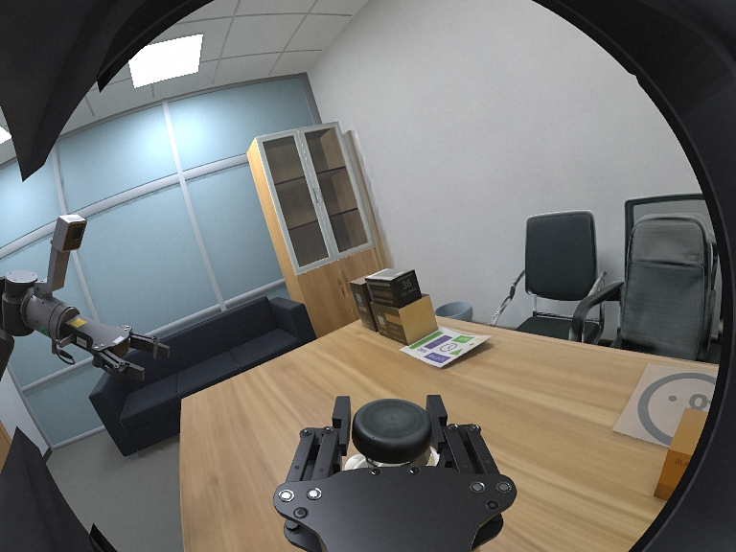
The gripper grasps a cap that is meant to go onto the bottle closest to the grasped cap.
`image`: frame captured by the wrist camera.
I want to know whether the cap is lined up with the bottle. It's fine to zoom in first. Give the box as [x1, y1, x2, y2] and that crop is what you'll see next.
[320, 390, 460, 530]
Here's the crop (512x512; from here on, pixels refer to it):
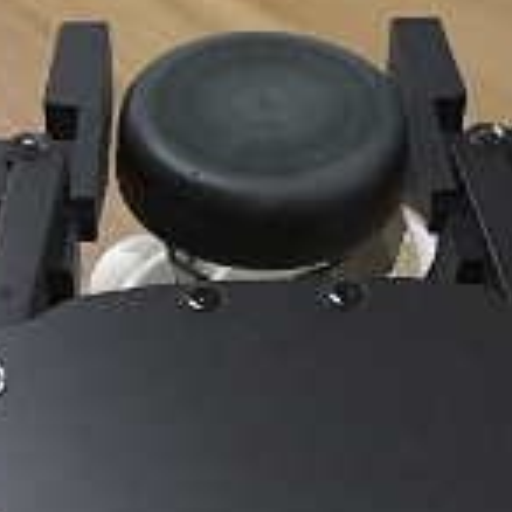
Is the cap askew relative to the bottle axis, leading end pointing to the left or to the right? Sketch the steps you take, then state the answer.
Leading end at [261, 171]
10 mm back along its center line: [266, 119]
If it were straight, that would be at [242, 119]
The difference has a component of 22.0 px to the right
At about 7.22 px/mm, that's 22.0 / 7.22 = 3.0 mm
Its upper end leans asin(3.0 / 10) = 17° that way, so its leading end points to the left
=> Left
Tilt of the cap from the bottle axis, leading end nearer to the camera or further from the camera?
Further
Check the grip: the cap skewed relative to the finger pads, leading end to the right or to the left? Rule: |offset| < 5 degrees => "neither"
neither
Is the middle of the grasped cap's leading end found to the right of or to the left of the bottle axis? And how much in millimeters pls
Left, 0.5 mm
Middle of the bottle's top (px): [277, 205]
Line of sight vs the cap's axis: 48 degrees
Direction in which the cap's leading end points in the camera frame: [-0.03, 0.97, 0.25]
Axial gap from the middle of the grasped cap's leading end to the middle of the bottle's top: 8.7 mm
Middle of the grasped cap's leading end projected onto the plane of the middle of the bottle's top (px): [276, 213]
